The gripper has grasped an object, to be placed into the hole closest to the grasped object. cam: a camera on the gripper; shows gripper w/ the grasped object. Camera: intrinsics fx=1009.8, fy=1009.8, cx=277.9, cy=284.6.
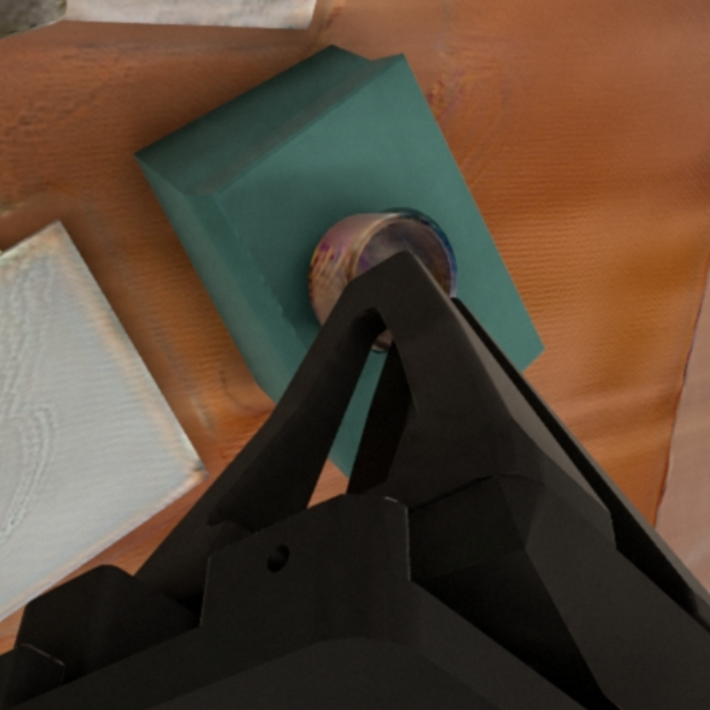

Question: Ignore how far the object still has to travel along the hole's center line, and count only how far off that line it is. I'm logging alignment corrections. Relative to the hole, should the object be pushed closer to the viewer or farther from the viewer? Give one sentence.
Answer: It should be pushed farther from the viewer.

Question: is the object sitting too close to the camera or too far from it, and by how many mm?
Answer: too close to the camera, 13.6 mm

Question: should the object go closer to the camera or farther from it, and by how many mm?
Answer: farther from the camera, 13.6 mm
